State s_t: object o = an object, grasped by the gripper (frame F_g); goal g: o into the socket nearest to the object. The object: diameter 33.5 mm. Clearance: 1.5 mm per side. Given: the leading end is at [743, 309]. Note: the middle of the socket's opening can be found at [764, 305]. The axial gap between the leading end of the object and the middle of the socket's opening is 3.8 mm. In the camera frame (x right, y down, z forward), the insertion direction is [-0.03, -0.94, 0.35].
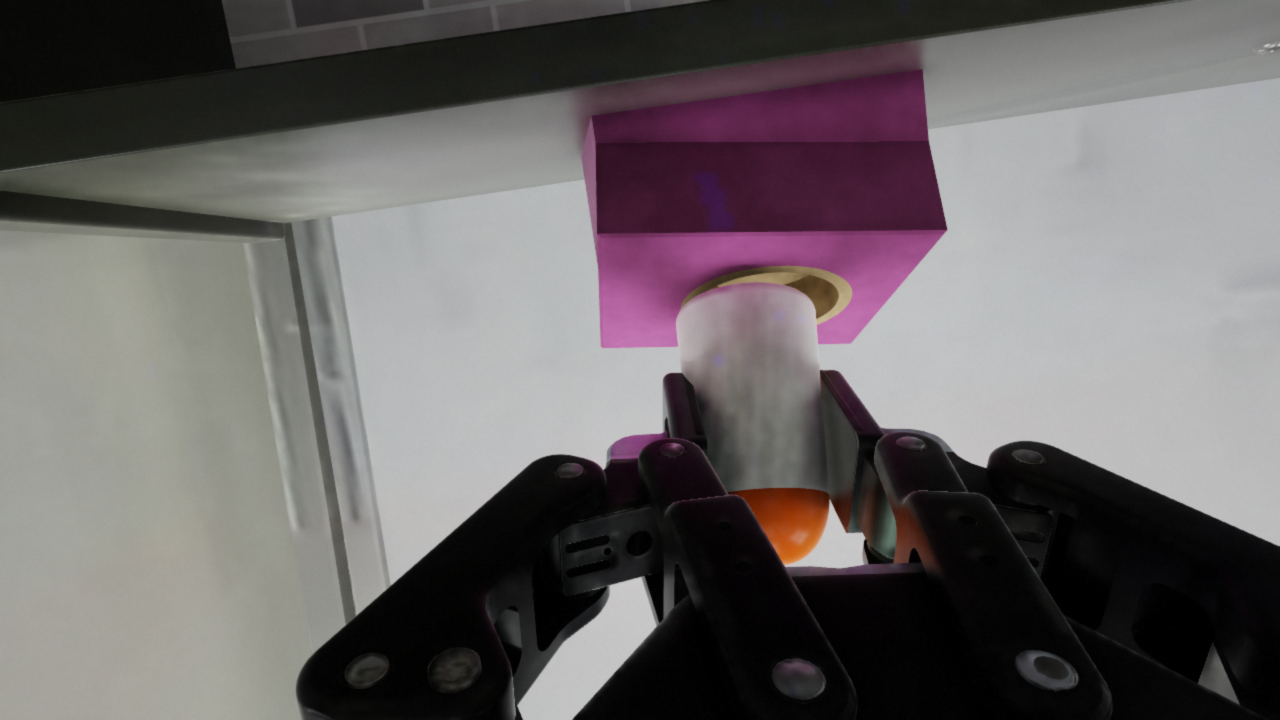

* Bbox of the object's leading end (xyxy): [677, 278, 811, 335]
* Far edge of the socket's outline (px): [766, 332]
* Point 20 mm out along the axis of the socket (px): [772, 380]
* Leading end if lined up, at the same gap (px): [766, 319]
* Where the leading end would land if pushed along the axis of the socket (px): [742, 295]
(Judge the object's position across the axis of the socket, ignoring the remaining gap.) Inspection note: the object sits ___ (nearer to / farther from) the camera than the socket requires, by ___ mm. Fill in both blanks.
Nearer to, 8 mm
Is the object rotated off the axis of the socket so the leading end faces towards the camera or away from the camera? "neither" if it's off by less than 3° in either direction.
neither
